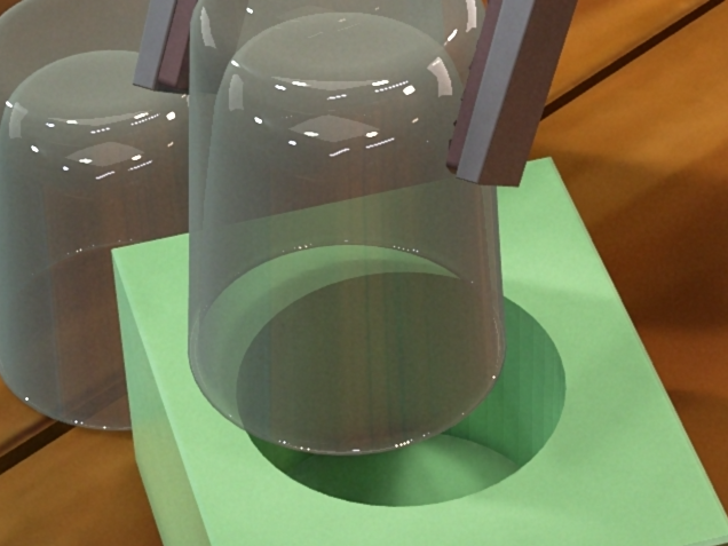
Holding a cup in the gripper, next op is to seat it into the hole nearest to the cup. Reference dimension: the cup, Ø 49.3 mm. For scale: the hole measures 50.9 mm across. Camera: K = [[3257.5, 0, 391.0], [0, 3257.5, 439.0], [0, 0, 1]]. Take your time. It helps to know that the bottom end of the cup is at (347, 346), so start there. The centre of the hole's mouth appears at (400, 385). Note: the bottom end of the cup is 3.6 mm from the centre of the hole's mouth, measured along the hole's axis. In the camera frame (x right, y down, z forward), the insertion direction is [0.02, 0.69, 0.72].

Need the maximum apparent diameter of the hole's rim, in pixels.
330 px

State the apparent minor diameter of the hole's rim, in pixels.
234 px

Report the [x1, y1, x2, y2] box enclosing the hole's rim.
[236, 271, 566, 507]

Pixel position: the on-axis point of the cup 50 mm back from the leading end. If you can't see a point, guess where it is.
(340, 93)

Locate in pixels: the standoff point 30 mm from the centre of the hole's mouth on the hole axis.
(396, 242)

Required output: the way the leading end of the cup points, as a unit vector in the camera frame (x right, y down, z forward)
[0.01, 0.71, 0.70]

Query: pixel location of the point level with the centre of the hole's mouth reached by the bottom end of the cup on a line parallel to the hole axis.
(347, 363)

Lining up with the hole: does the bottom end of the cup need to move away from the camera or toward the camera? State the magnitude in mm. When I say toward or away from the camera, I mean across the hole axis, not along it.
Toward, 5 mm

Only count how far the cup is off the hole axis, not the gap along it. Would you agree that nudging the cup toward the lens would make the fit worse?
No

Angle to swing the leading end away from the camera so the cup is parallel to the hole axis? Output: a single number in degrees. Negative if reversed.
2

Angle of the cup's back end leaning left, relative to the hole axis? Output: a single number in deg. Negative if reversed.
-1
